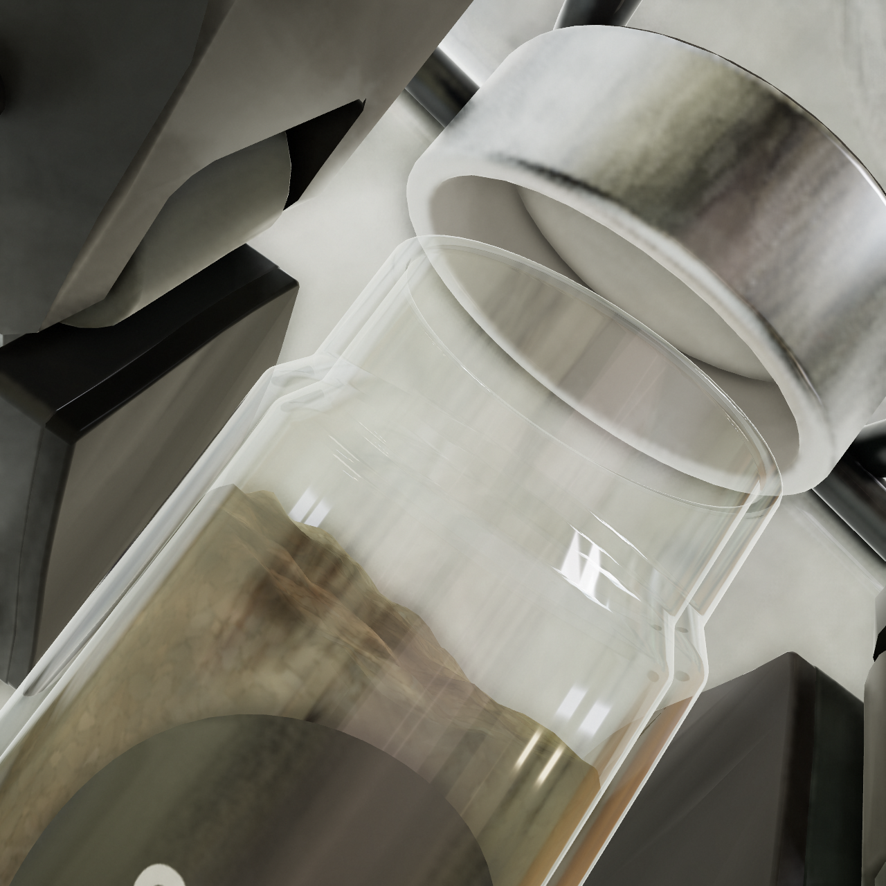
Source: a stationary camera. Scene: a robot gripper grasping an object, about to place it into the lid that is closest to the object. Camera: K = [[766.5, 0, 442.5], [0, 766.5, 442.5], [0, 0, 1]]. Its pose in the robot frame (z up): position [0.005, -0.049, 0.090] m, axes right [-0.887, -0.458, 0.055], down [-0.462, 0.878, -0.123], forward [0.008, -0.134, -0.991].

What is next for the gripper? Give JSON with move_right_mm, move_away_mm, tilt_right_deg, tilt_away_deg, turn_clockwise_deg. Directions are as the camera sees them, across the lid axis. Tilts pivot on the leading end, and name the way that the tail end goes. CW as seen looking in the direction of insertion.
{"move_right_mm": -0.9, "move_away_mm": 1.6, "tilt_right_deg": -4, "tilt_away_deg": 2, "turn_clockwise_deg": 0}
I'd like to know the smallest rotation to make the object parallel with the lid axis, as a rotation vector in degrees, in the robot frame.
[-2, 0, -3]
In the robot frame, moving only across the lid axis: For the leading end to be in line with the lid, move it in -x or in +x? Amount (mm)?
0.8 mm +x
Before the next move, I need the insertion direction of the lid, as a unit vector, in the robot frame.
[-0.20, -0.98, 0.01]
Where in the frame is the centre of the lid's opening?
x=592, y=345
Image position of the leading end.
x=571, y=387
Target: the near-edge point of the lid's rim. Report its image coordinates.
x=655, y=263
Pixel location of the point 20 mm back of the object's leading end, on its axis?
x=440, y=575
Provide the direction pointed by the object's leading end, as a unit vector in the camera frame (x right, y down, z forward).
[0.58, -0.80, 0.16]
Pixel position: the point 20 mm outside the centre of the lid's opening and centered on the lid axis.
x=455, y=517
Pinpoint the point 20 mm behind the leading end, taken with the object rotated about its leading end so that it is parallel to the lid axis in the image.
x=429, y=566
